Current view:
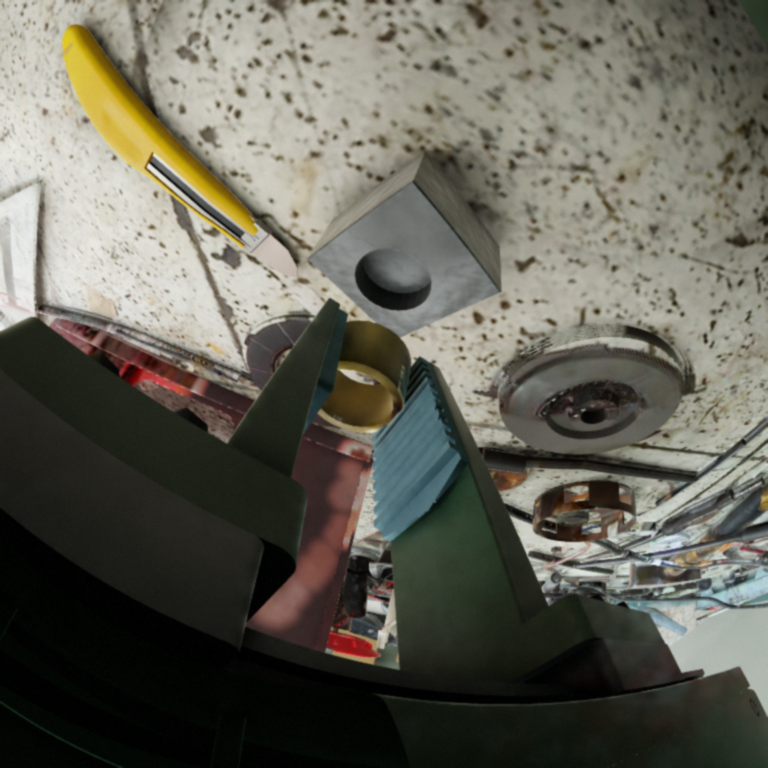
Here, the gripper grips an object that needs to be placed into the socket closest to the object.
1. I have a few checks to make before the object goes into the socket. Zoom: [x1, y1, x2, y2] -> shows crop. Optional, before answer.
[240, 220, 490, 470]
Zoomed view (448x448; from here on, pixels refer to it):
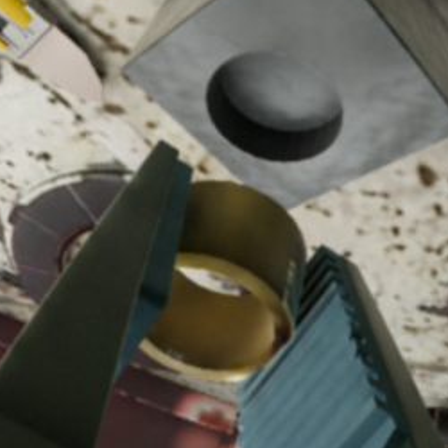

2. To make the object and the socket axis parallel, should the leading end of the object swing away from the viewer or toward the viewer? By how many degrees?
9° toward

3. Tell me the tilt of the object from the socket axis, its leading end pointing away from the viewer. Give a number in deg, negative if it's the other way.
9

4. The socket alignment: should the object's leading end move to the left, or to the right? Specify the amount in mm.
1 mm right

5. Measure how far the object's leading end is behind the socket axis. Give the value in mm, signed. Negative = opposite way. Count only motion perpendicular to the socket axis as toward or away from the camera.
0

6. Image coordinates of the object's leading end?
[226, 247]

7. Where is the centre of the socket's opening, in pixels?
[273, 109]

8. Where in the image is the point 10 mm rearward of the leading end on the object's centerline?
[212, 289]

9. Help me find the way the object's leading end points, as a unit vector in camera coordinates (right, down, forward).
[0.17, -0.68, 0.71]

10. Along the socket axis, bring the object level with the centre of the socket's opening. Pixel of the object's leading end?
[270, 109]
